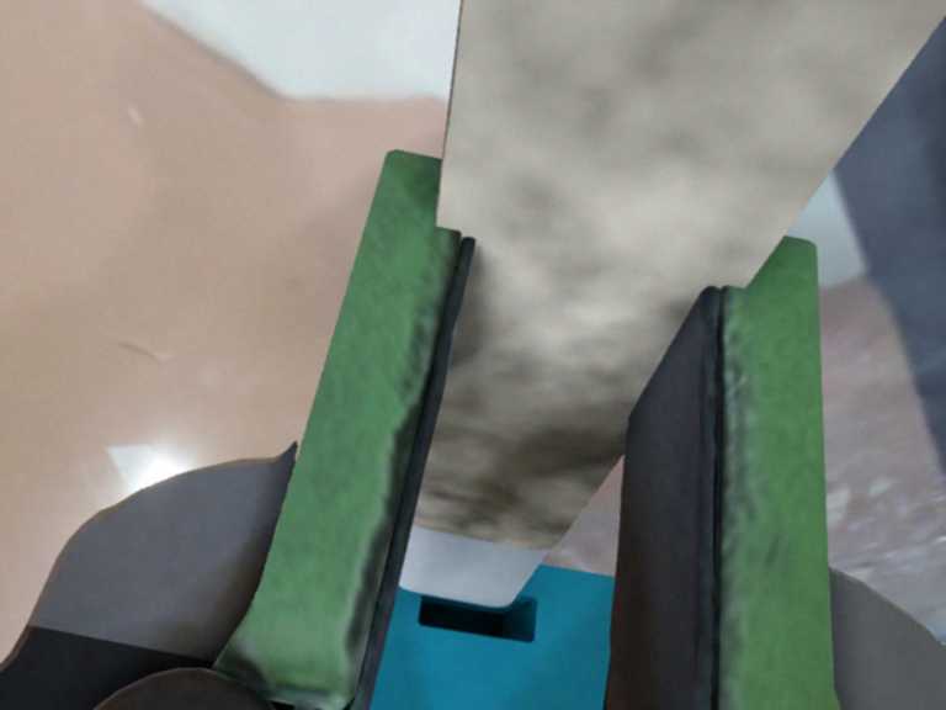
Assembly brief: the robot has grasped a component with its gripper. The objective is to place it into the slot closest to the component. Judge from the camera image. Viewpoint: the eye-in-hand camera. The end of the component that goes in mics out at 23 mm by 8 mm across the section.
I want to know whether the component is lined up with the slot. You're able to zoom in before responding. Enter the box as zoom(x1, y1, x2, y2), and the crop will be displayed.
zoom(290, 370, 630, 710)
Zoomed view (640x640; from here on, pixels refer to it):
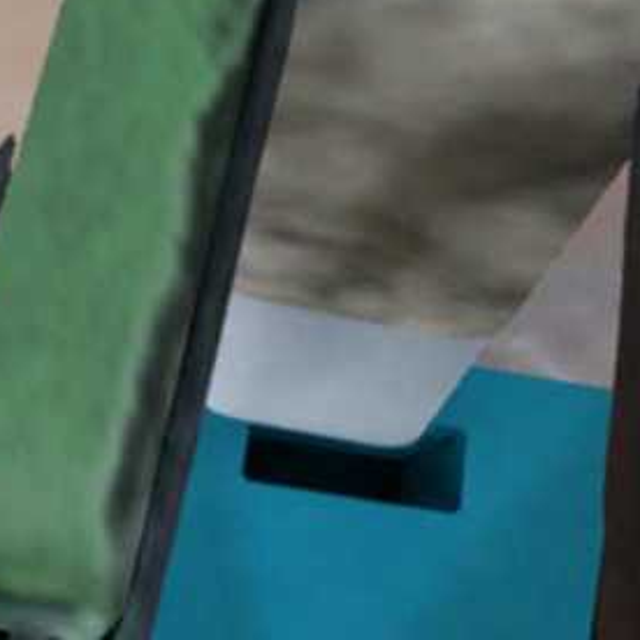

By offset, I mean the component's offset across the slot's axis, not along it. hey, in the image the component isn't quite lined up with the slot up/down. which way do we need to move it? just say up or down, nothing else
down

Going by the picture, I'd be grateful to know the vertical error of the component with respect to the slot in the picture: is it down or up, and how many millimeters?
Up, 6 mm

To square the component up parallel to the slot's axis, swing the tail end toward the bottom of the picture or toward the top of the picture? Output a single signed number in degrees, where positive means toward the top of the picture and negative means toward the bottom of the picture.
-6

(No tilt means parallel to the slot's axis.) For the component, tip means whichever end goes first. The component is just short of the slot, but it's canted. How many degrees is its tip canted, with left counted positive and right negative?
-3°

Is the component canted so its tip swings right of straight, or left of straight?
Right

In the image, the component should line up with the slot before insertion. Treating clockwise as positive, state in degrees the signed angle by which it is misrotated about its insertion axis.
+2°

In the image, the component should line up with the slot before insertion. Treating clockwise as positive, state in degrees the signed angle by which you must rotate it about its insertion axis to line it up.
-2°

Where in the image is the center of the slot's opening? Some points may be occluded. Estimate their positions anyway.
(356, 453)

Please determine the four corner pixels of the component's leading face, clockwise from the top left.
(225, 340), (407, 375), (397, 450), (209, 414)

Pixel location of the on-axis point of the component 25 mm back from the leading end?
(337, 324)

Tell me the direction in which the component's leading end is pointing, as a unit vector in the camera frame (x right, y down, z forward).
[-0.12, 0.51, 0.85]

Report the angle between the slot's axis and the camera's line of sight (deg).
12

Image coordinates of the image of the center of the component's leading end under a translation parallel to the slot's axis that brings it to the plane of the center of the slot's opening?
(305, 399)
